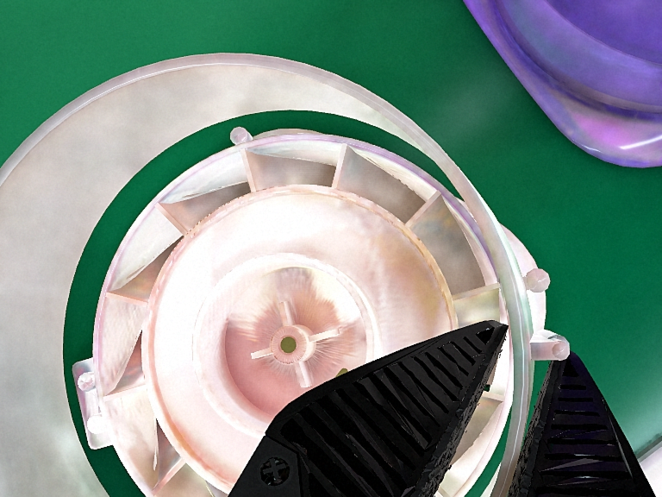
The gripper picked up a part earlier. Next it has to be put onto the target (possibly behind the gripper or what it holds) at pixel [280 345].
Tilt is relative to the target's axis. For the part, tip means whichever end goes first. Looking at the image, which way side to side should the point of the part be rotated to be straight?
Left

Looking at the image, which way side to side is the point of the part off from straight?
Right

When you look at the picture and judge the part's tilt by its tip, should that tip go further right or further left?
The tip should go further left.

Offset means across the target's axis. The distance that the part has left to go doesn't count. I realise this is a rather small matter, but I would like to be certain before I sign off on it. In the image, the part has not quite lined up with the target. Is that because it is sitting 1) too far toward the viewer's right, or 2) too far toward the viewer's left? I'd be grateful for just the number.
1

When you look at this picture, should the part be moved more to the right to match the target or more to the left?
left

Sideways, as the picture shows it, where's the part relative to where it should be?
Too far right
